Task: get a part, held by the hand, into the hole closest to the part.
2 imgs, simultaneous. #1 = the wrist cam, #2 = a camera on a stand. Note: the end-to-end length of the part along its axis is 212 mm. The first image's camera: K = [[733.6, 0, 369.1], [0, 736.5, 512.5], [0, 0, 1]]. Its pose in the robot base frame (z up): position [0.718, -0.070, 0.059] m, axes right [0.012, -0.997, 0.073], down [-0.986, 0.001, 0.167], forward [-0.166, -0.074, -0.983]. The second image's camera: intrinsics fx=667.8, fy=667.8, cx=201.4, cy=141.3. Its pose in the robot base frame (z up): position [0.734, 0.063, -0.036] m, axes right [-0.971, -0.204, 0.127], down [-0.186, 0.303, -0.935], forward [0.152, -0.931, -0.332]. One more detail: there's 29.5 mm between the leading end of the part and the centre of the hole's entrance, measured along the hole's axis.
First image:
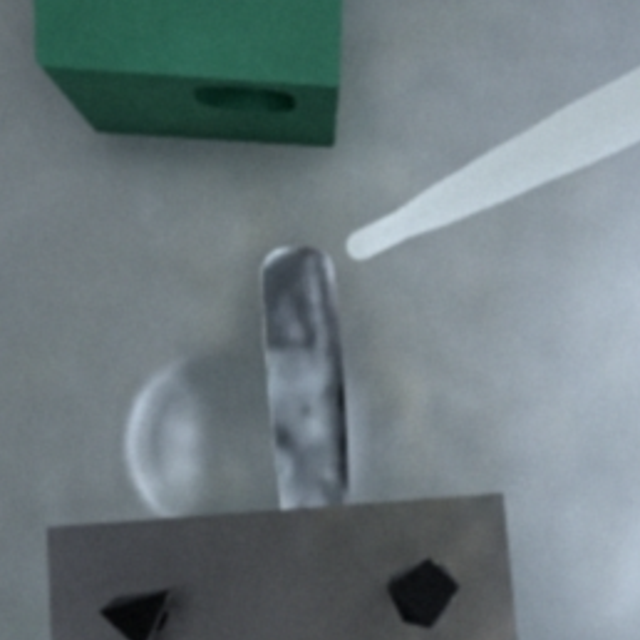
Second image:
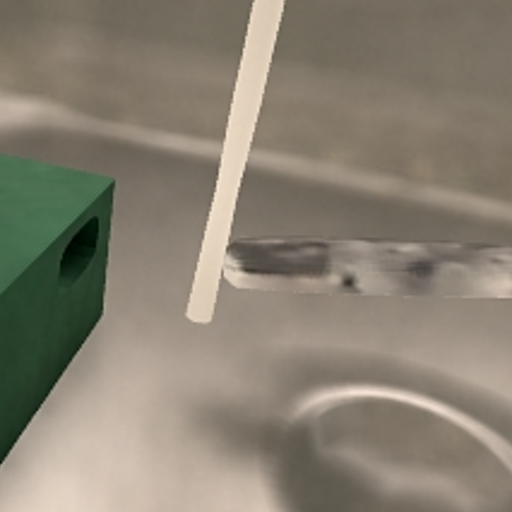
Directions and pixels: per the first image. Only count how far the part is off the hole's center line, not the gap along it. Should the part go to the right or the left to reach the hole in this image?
The left
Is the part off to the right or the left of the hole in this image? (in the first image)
The right
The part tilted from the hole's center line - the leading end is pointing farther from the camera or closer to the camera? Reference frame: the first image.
farther
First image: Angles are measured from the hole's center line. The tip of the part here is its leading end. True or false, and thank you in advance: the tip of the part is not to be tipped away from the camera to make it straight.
True
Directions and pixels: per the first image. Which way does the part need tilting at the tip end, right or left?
Right
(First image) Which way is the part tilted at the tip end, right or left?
Left
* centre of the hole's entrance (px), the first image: (245, 99)
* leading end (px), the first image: (296, 250)
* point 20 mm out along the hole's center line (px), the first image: (244, 201)
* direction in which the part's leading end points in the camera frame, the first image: [-0.07, -1.00, -0.01]
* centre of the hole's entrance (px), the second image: (79, 253)
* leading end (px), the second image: (225, 261)
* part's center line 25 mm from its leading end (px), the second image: (341, 264)
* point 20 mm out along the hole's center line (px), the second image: (170, 275)
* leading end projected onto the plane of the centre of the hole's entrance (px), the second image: (99, 231)
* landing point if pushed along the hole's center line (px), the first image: (299, 103)
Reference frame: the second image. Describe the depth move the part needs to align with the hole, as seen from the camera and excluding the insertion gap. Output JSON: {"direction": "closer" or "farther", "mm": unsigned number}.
{"direction": "closer", "mm": 9.7}
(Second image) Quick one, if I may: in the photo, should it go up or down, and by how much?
Down, 5.5 mm
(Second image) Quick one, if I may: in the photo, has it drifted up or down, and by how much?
Up, 5.5 mm
